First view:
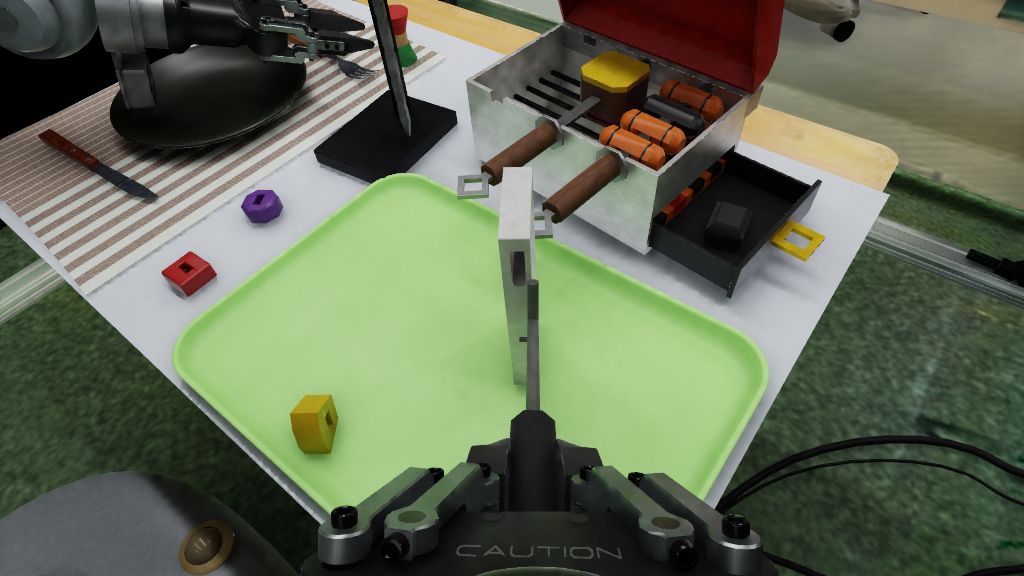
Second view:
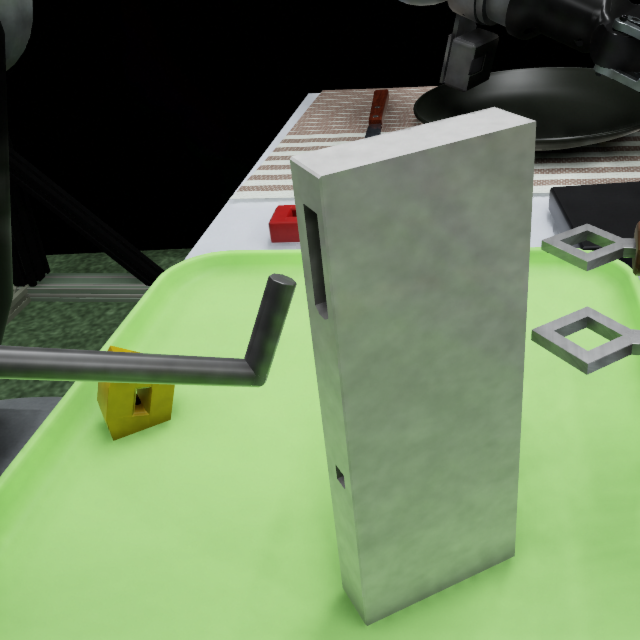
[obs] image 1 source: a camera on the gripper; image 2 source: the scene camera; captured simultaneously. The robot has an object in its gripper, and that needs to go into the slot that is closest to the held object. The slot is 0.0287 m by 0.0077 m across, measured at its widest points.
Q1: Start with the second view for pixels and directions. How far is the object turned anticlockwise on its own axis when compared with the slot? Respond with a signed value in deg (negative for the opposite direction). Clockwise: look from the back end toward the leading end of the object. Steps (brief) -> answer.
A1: Across its leading end, its midline runs from [262, 384] to [295, 280]
Matched to the slot, that would run from [263, 385] to [294, 279]
So it's rolled about 1° clockwise
Answer: -1
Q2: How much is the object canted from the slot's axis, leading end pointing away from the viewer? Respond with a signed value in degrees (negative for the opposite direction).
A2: 15
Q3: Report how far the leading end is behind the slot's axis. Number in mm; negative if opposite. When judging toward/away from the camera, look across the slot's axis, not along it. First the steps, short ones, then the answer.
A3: The second view: leading end at [278, 334], slot at [316, 265]
The first view: leading end at [533, 301], slot at [518, 269]
Let g be the gap along the axis, d the offset away from the second view's camera, and s the offset downward in the second view
s ≈ 12.7 mm
In the second view it looks 12.8 mm out along the axis: 0.94 g + 0.33 d - 0.01 s = 12.8
In the first view it looks 8.8 mm across the axis (right is positive): -0.82 d + 0.57 s = 8.8
Solving: g = 14.4 mm, d = -1.9 mm
Answer: -1.9
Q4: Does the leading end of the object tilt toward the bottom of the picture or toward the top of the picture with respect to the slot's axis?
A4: Down
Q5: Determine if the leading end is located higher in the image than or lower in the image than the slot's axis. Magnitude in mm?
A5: 12.7 mm lower
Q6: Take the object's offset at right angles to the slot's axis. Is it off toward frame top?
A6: No
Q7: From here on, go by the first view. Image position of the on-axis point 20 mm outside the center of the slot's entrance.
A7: [516, 298]
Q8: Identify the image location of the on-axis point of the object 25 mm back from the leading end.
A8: [532, 324]
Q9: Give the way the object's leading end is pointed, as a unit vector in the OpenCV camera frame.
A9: [0.03, -0.44, 0.90]
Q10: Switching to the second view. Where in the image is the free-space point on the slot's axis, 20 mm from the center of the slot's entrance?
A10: [236, 288]
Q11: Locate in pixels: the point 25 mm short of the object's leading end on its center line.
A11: [174, 326]
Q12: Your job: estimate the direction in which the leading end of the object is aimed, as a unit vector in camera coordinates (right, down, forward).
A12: [0.85, 0.08, 0.52]
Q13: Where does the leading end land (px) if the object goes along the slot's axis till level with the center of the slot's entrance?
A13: [334, 315]
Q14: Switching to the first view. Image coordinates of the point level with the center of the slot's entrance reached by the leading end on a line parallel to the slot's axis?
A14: [533, 281]
